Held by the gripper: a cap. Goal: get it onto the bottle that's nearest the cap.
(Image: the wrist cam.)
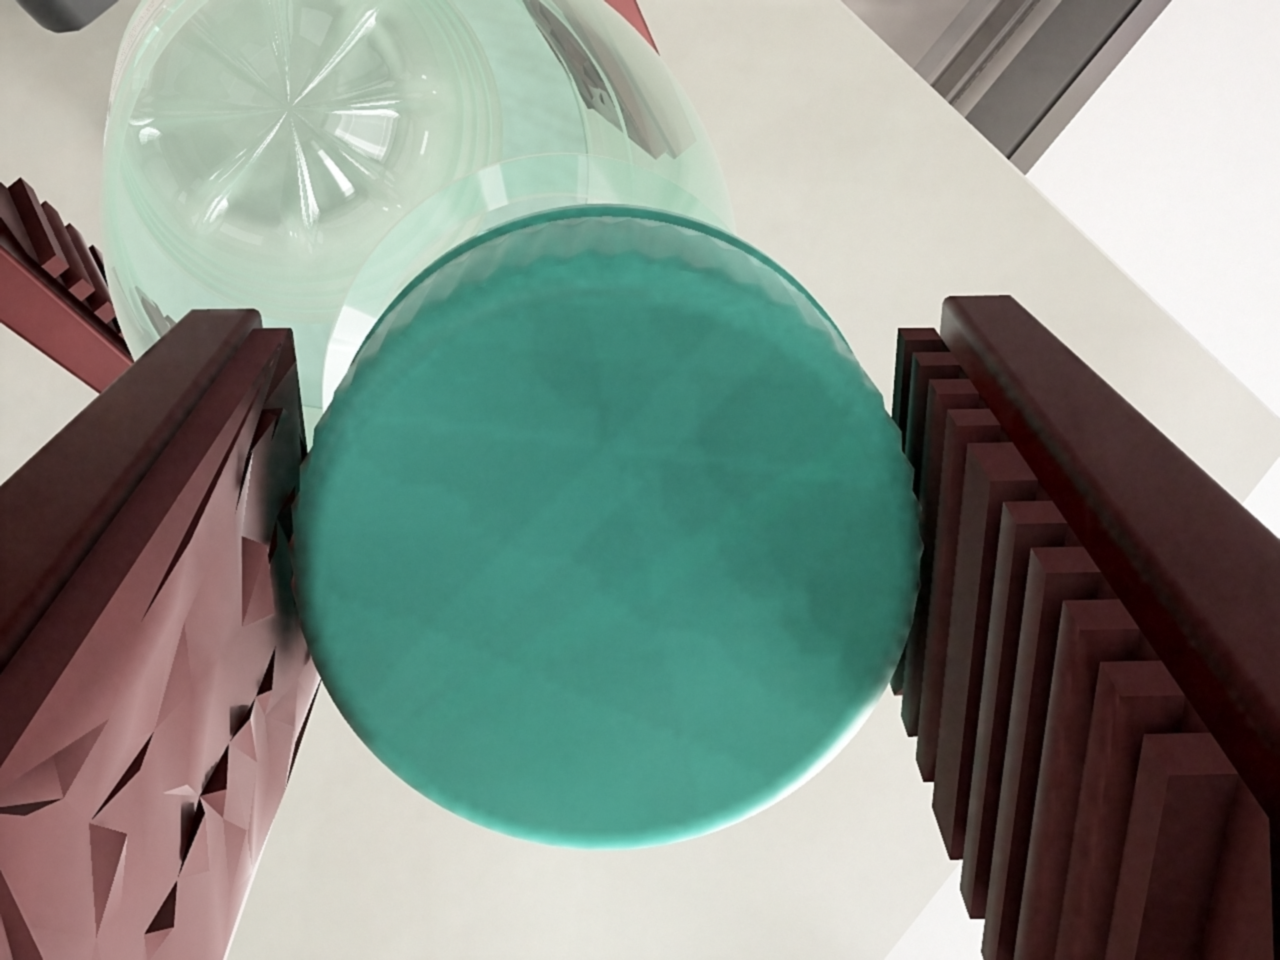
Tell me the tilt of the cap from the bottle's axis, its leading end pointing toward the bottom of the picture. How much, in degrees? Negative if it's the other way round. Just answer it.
4
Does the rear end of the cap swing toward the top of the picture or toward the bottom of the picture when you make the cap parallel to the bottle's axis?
down
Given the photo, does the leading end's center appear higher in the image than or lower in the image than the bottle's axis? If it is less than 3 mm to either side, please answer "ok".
ok
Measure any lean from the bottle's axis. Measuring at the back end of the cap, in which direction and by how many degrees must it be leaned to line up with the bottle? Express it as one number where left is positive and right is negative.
-17°
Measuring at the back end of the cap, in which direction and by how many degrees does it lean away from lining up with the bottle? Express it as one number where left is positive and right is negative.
+17°
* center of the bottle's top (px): (564,395)
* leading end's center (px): (605,477)
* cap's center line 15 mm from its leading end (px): (608,565)
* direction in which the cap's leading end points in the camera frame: [-0.03, -0.30, 0.95]
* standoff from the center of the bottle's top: 15 mm
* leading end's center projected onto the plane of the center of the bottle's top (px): (541,403)
